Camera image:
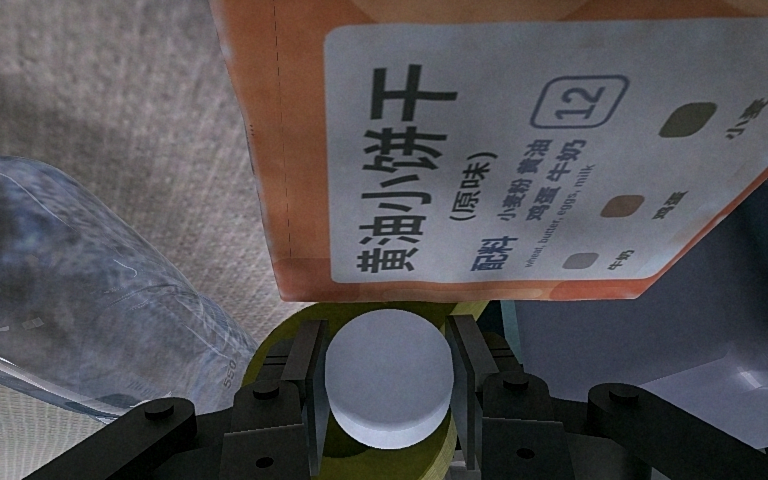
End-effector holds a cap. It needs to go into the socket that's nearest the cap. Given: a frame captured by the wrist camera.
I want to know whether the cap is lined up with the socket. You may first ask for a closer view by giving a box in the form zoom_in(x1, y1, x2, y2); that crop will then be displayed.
zoom_in(170, 70, 580, 480)
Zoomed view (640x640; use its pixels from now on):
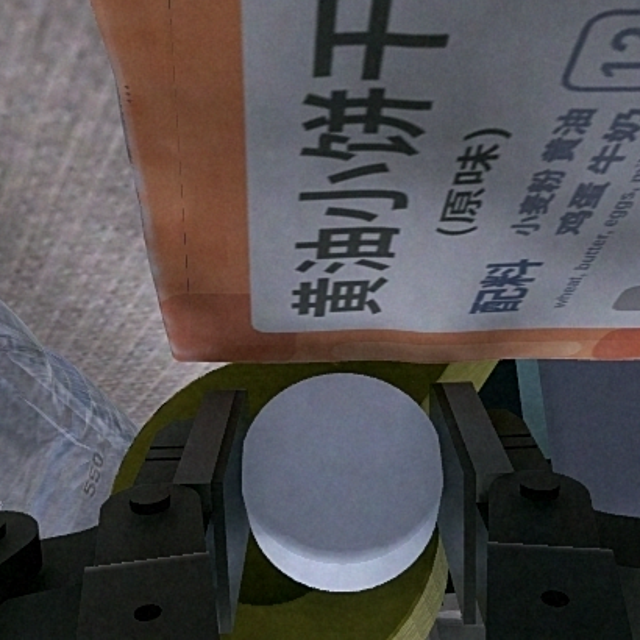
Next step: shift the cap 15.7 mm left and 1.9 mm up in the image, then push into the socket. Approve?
No. Swing the cap's back end 8° left and 8° down in the image, pivoting on its leading end. Then make that move, and guide it straight in.
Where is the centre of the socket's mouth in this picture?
(268,511)
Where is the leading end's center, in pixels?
(342,498)
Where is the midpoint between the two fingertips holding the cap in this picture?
(341,455)
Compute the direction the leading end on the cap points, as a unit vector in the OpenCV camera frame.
[0.02, 0.61, 0.79]
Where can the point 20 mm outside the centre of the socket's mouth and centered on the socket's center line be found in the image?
(242,480)
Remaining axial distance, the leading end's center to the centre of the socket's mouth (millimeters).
13.6 mm
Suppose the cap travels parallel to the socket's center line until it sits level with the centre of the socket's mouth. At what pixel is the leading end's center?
(353,518)
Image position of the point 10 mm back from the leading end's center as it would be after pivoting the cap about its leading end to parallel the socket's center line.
(333,481)
